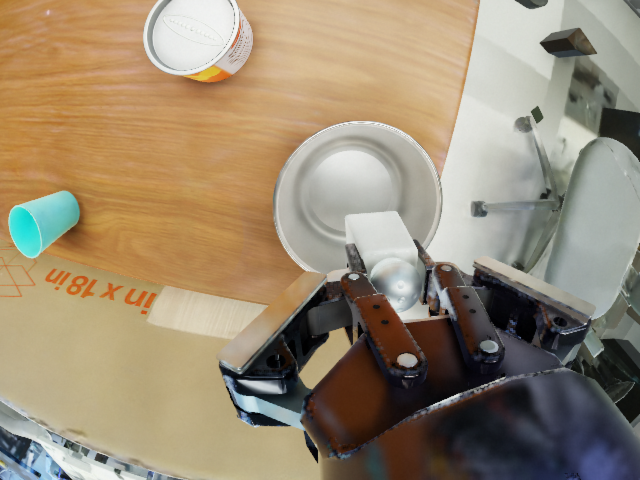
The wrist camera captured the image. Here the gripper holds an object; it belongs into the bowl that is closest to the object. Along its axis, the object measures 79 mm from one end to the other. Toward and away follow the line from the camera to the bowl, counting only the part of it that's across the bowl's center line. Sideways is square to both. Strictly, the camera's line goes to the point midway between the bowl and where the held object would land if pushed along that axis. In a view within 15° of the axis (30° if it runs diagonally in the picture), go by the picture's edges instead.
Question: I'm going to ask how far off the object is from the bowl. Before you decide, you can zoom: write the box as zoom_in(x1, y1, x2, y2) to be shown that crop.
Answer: zoom_in(170, 0, 550, 380)
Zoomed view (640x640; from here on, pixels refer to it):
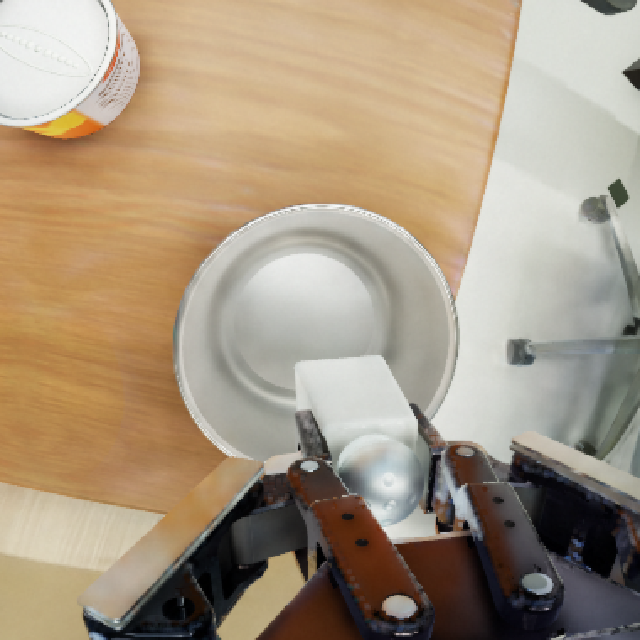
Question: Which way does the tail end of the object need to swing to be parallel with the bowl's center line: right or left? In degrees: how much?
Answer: right, 1 degree
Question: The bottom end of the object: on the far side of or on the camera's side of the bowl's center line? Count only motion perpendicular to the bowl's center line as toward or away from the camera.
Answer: far side
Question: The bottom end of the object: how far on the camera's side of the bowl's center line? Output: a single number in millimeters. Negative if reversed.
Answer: -18.5
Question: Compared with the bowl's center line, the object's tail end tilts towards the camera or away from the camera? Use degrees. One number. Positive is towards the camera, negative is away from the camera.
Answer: 2
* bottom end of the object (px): (340, 400)
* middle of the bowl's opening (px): (322, 353)
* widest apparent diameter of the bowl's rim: 278 px
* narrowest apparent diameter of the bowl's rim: 263 px
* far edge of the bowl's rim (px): (379, 460)
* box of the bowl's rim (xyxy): [178, 209, 454, 477]
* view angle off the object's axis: 23 degrees
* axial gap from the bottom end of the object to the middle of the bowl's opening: 6.7 mm
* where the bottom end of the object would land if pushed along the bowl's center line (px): (337, 393)
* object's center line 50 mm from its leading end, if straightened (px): (371, 460)
